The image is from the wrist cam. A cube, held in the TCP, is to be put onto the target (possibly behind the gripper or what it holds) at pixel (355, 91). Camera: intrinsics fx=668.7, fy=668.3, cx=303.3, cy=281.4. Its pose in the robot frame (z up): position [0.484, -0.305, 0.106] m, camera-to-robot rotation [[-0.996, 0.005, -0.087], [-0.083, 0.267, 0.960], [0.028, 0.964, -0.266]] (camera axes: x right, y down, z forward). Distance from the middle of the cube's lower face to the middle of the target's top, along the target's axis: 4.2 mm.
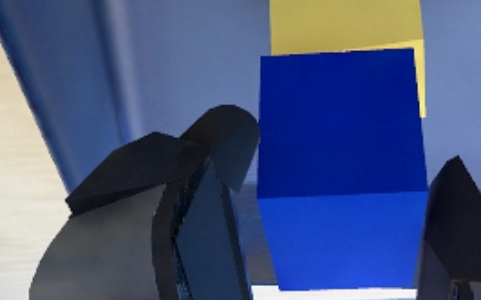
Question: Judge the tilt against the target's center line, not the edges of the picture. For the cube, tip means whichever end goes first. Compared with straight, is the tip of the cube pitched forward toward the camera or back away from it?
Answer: The tip is pitched back away from the camera.

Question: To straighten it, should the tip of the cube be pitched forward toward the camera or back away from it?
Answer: The tip should be pitched forward toward the camera.

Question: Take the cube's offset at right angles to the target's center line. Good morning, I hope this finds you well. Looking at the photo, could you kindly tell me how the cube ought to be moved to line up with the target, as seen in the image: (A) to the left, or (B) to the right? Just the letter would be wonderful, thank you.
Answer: B

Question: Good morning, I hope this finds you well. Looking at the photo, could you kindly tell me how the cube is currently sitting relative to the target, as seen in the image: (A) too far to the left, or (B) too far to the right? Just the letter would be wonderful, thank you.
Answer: A

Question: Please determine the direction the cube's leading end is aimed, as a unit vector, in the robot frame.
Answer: [-0.03, 0.17, -0.98]

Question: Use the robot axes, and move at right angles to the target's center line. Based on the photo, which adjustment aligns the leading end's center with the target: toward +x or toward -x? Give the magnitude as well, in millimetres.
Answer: -x, 3.1 mm

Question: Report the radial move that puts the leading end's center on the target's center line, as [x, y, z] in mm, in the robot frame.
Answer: [-3.1, -2.5, 0.0]

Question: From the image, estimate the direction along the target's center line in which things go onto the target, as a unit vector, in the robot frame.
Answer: [0.00, 0.00, -1.00]

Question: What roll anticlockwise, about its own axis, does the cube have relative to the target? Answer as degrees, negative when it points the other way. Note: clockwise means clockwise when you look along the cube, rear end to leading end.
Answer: -7

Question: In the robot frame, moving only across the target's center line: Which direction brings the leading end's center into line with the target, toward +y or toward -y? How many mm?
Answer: -y, 2.5 mm

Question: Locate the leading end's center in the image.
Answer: (338,116)

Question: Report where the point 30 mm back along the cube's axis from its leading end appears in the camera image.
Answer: (343,248)

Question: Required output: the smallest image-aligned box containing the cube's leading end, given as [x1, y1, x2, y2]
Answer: [260, 47, 413, 171]

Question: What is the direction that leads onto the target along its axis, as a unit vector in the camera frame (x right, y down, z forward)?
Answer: [-0.03, -0.96, 0.27]

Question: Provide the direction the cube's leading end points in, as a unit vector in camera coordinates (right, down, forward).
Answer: [-0.01, -0.90, 0.43]

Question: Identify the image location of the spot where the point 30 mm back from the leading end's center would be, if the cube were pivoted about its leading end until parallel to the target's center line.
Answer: (345,259)

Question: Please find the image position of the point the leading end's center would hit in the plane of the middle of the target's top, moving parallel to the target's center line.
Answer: (337,98)

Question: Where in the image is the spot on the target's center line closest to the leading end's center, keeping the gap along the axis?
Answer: (356,110)

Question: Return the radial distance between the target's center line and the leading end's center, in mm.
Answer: 4.0 mm

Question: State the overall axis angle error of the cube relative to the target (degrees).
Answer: 10 degrees
